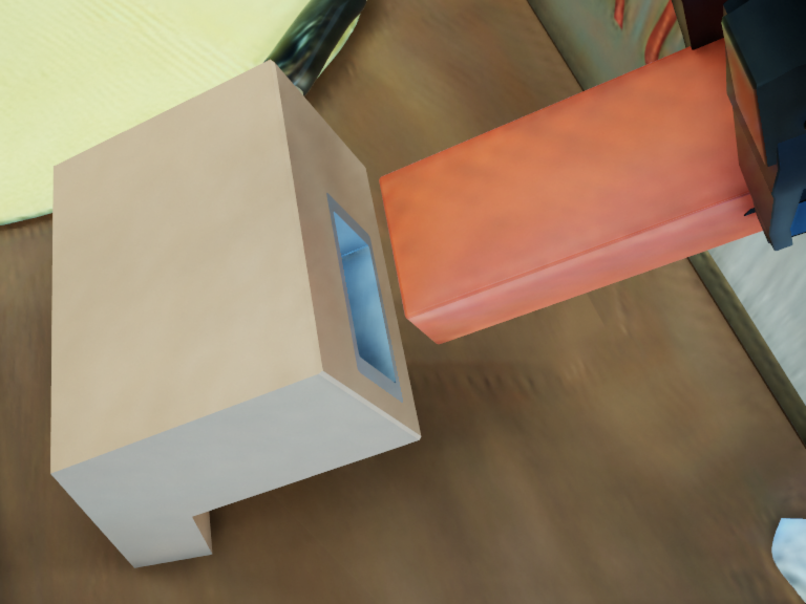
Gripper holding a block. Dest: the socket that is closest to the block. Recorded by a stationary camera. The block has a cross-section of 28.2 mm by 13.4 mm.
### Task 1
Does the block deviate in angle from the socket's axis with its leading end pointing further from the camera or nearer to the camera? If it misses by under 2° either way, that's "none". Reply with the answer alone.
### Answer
none
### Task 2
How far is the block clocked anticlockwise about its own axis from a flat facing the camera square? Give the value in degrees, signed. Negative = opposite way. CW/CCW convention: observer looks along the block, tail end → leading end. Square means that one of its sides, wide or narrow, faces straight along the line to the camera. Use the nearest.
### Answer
-32
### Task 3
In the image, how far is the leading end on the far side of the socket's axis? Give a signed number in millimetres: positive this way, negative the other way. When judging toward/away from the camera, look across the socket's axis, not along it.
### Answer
-3.2
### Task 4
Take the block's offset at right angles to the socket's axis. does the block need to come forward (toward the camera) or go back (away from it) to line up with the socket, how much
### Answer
back, 3.2 mm
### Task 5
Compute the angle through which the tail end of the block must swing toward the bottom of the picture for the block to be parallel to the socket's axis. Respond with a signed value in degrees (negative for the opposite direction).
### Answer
-1
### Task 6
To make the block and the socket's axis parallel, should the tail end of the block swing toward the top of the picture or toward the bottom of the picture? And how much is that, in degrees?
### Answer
Up, 1°
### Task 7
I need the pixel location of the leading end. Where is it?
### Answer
(406, 261)
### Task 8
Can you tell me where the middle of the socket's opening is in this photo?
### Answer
(364, 296)
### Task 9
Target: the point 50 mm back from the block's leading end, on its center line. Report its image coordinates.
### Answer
(694, 149)
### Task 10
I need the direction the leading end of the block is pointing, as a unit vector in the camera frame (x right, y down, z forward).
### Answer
[-0.89, 0.33, 0.30]
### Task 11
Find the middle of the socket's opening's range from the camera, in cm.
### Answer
16.0 cm
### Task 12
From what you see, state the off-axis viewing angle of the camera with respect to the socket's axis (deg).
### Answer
72°
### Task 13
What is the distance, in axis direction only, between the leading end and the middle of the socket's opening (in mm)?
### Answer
10.6 mm
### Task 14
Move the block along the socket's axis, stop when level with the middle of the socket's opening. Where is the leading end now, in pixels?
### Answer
(352, 282)
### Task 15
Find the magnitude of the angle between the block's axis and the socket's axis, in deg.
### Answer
2°
